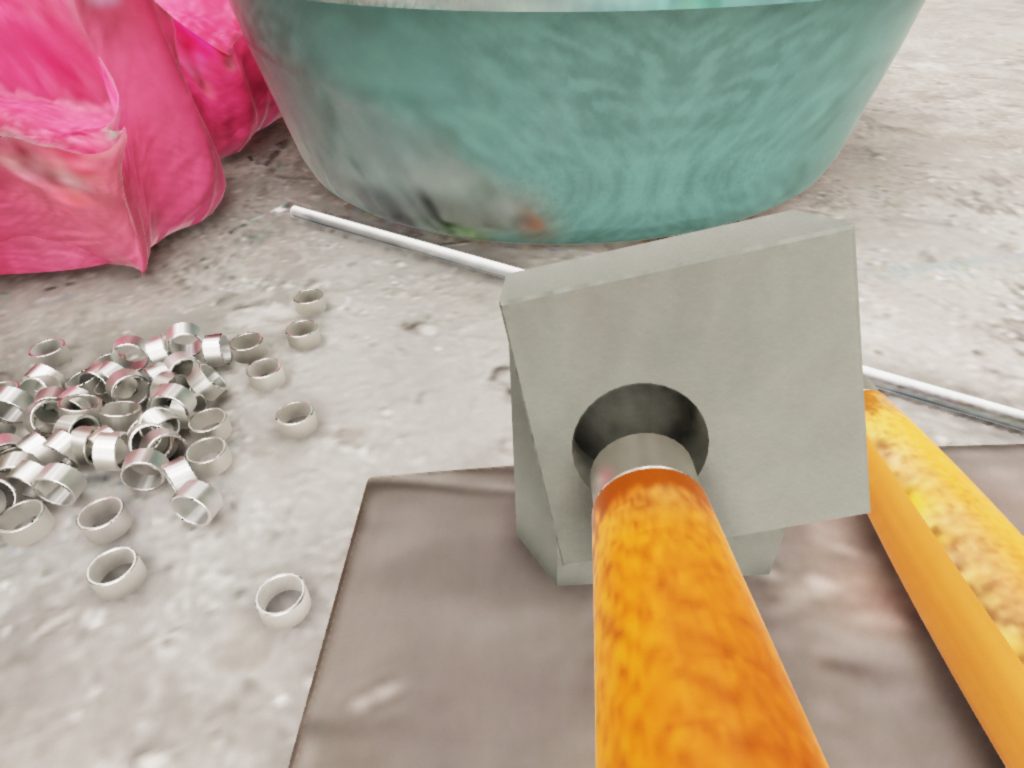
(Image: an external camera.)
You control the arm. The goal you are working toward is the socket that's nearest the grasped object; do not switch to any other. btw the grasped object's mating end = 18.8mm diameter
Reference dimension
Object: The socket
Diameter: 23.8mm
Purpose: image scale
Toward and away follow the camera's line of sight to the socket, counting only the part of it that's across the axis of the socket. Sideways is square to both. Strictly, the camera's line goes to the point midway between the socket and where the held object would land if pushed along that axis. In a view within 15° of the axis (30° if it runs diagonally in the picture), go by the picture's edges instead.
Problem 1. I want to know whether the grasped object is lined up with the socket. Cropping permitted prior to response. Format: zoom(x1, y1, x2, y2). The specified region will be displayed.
zoom(300, 168, 900, 768)
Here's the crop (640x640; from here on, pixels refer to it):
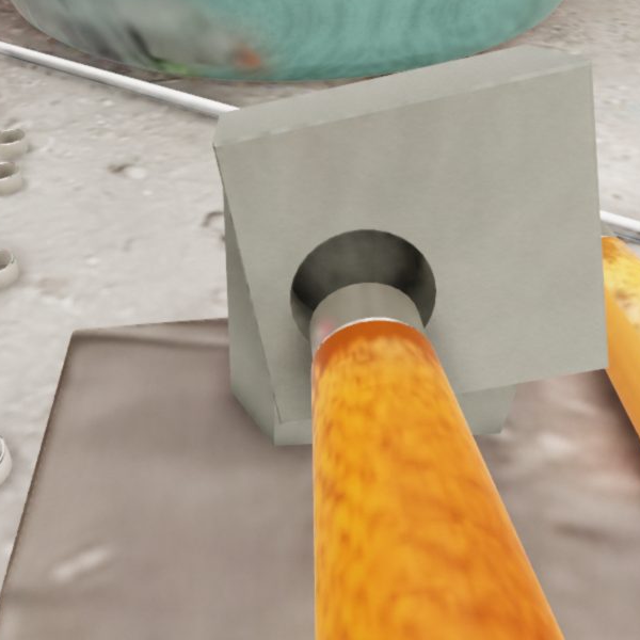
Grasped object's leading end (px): (363, 320)
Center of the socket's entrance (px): (362, 297)
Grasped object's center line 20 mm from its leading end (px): (383, 412)
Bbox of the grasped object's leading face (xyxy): [310, 277, 416, 360]
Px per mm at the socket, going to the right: 6.1
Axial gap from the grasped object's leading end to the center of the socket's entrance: 3.1 mm
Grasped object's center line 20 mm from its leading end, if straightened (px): (385, 389)
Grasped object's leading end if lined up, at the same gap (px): (365, 306)
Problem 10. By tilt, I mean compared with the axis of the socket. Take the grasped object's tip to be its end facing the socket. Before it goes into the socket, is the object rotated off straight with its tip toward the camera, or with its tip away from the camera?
It's rotated with its tip toward the camera.
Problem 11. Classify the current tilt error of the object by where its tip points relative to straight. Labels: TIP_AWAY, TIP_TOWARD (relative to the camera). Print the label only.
TIP_TOWARD
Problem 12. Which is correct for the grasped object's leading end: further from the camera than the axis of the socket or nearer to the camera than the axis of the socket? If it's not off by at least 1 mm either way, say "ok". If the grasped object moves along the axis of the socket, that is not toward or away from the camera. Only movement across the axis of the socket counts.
Further
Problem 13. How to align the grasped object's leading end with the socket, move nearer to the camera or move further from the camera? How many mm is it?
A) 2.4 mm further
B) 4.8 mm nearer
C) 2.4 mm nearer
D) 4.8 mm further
C
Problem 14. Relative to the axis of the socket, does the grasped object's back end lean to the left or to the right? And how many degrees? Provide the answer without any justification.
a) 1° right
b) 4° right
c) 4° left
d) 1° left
c
